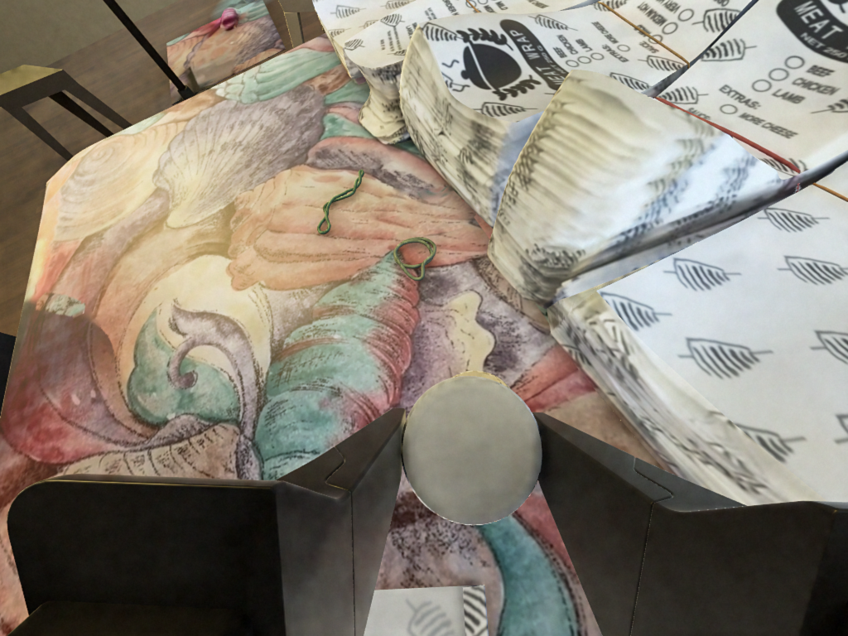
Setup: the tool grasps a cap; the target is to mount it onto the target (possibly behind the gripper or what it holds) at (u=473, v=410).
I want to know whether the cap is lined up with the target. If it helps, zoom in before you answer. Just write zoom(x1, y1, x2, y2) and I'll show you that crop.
zoom(270, 306, 600, 636)
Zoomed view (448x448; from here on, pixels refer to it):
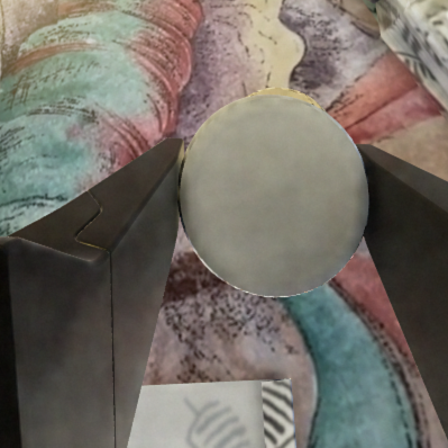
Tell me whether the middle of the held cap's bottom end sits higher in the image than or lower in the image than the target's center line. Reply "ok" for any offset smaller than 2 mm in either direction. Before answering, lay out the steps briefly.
Leading end at (269, 185), target at (276, 141)
Gap along the axis ≈ 40.3 mm
Pushed straight on, it lands at (280, 195)
Its miss has a component of 54.0 px toward the bottom of the picture
Scale that way ≈ 3.43 px/mm
Offset = 54.0 / 3.43 = 15.7 mm
Answer: Lower
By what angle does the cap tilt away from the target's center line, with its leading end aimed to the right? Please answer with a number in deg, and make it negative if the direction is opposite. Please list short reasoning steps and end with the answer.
Leading end at (269, 185)
10 mm back along its center line: (274, 196)
If it were straight, that would be at (265, 181)
The difference has a component of 8.8 px to the right
At about 5.05 px/mm, that's 8.8 / 5.05 = 1.7 mm
Its rear end leans asin(1.7 / 10) = 10° that way, so its leading end points to the left
Answer: -10
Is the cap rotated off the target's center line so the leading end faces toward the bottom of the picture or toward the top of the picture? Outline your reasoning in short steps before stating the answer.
Leading end at (269, 185)
10 mm back along its center line: (274, 196)
If it were straight, that would be at (265, 181)
The difference has a component of 14.2 px toward the bottom of the picture
At about 5.4 px/mm, that's 14.2 / 5.4 = 2.6 mm
Its rear end leans asin(2.6 / 10) = 15° that way, so its leading end points toward the top of the picture
Answer: Up
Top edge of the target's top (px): (273, 88)
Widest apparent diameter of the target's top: 111 px
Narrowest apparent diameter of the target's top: 107 px
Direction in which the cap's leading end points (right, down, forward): [0.02, 0.17, 0.99]
